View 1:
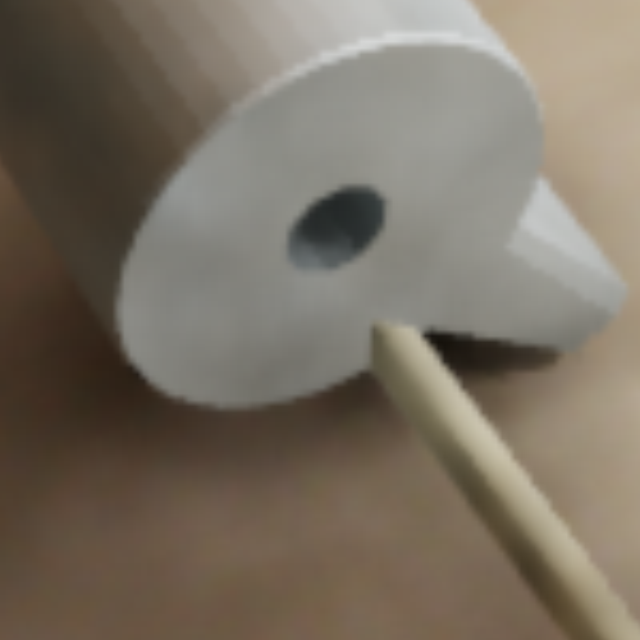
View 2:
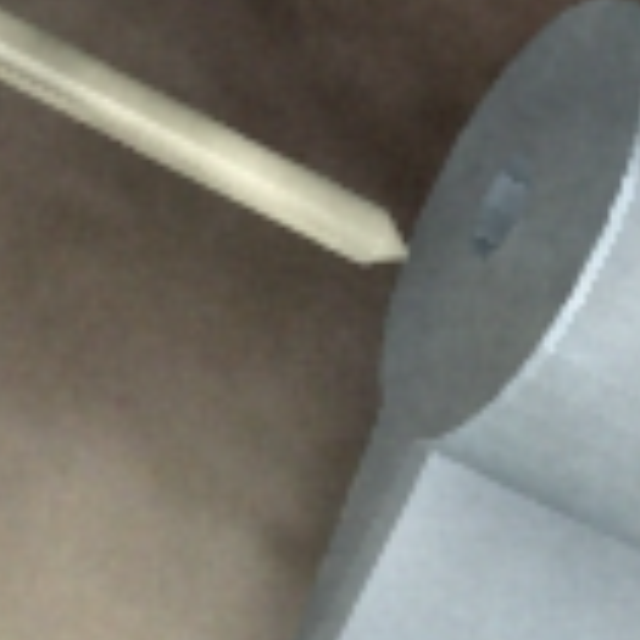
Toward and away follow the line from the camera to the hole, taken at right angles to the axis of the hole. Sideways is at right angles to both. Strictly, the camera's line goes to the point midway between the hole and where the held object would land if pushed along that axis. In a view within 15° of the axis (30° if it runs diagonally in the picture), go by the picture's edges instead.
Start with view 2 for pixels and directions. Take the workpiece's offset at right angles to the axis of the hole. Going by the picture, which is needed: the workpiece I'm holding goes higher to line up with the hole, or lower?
higher

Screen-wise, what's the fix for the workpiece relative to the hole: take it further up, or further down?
Take it further up on the screen.

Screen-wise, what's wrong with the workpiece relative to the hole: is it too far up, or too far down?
It's too far down on the screen.

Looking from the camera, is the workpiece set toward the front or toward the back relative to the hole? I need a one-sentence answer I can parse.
It is set toward the back.
